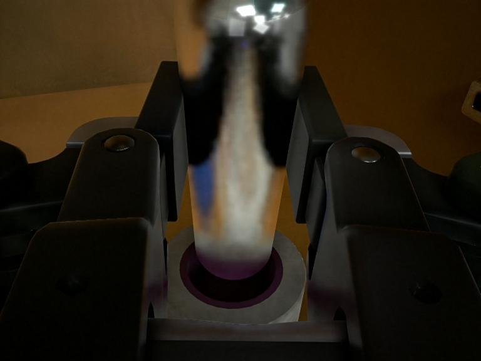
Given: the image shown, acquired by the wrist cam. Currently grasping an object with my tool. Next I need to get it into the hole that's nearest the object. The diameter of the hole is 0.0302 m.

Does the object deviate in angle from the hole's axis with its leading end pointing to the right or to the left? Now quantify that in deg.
0°

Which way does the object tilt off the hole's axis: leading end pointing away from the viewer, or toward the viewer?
away

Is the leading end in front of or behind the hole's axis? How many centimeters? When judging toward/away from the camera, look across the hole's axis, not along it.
behind, 0.46 cm

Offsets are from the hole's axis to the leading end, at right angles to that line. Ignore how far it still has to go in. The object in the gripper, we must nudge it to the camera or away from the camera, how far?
To the camera, 4.6 mm.

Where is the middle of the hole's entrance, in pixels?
(231,265)

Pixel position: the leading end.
(233,247)

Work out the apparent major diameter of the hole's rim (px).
89 px

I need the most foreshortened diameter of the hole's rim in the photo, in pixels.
67 px

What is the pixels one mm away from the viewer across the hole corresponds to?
2.2

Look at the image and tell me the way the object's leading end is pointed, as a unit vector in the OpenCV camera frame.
[-0.03, 0.64, 0.76]

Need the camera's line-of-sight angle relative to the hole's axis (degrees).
42°

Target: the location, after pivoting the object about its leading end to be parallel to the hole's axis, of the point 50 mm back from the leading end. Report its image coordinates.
(239,116)

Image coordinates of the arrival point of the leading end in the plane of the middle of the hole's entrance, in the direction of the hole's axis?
(233,255)
